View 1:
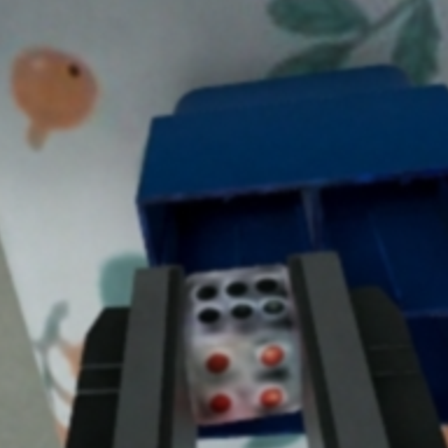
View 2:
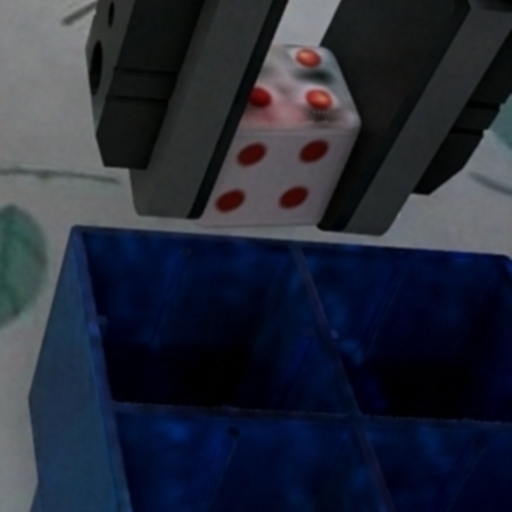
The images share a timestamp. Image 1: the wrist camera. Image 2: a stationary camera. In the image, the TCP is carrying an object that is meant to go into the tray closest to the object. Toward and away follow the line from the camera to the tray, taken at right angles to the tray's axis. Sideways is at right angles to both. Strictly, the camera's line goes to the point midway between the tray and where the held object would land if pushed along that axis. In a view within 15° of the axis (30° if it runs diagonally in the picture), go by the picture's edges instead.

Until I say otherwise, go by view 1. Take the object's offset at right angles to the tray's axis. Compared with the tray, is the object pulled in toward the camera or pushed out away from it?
Pulled in
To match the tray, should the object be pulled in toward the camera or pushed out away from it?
Pushed out
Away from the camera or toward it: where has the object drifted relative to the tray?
Toward it
